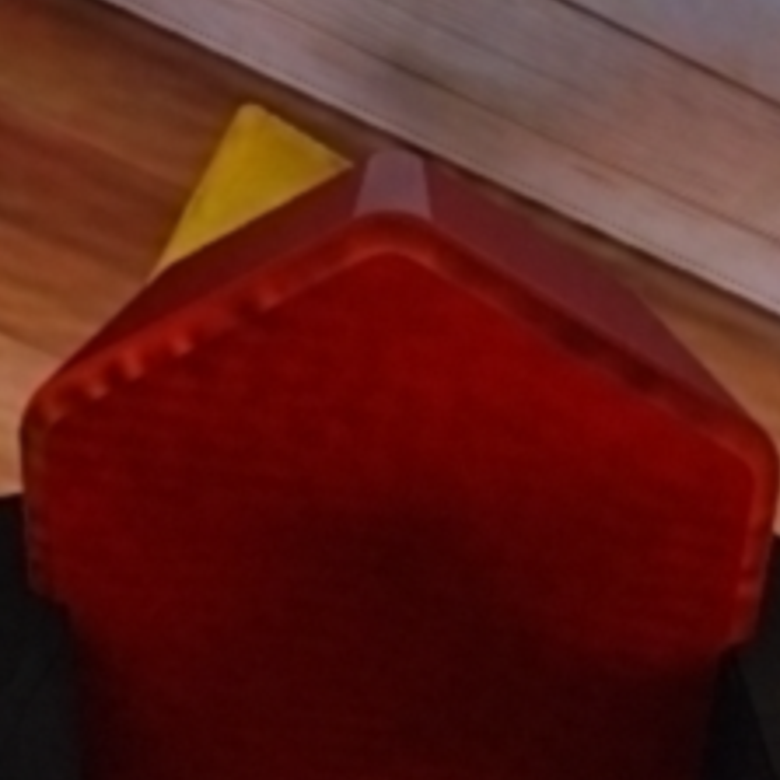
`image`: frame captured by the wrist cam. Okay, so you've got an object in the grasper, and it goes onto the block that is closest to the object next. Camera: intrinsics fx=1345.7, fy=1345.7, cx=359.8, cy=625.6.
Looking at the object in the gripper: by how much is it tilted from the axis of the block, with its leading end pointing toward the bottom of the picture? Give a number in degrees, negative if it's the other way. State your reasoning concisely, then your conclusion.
Leading end at (393, 429)
30 mm back along its center line: (390, 563)
If it were straight, that would be at (407, 494)
The difference has a component of 69.9 px toward the bottom of the picture
At about 16.85 px/mm, that's 69.9 / 16.85 = 4.1 mm
Its back end leans asin(4.1 / 30) = 8° that way, so its leading end points toward the top of the picture
So: -8
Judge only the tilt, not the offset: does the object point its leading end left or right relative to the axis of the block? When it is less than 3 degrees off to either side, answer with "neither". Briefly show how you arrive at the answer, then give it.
Leading end at (393, 429)
30 mm back along its center line: (390, 563)
If it were straight, that would be at (407, 494)
The difference has a component of 16.7 px left
At about 17.14 px/mm, that's 16.7 / 17.14 = 1.0 mm
Its back end leans asin(1.0 / 30) = 2° that way, so its leading end points right
So: neither
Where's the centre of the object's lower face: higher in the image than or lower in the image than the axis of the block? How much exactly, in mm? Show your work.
Leading end at (393, 429), block at (309, 351)
Gap along the axis ≈ 6.9 mm
Pushed straight on, it lands at (391, 418)
Its miss has a component of 67.2 px toward the bottom of the picture
Scale that way ≈ 12.08 px/mm
Offset = 67.2 / 12.08 = 5.6 mm
So: 5.6 mm lower
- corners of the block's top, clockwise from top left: (243, 100), (545, 282), (369, 580), (79, 418)
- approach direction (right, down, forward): [0.00, -0.27, 0.96]
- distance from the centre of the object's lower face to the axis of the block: 8.8 mm
